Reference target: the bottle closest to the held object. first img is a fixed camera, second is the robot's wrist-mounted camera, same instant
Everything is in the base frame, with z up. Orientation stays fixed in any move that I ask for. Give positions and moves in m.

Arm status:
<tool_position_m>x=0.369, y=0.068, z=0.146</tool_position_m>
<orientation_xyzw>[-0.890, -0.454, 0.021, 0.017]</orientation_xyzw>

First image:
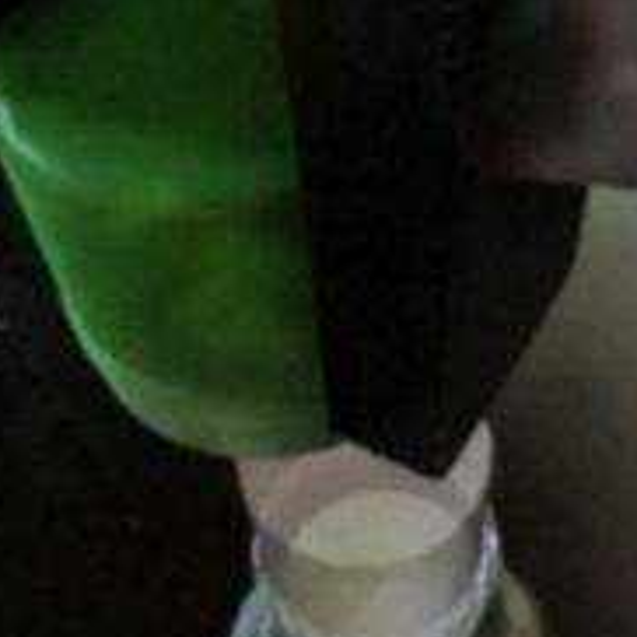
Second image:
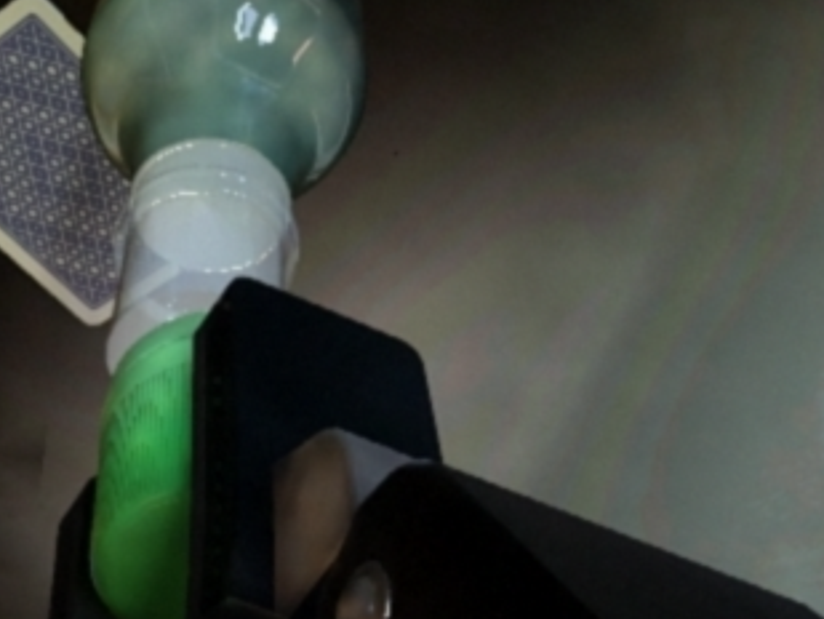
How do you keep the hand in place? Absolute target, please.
x=0.369, y=0.068, z=0.146
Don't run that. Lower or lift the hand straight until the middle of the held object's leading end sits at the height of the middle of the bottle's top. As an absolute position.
x=0.369, y=0.068, z=0.133
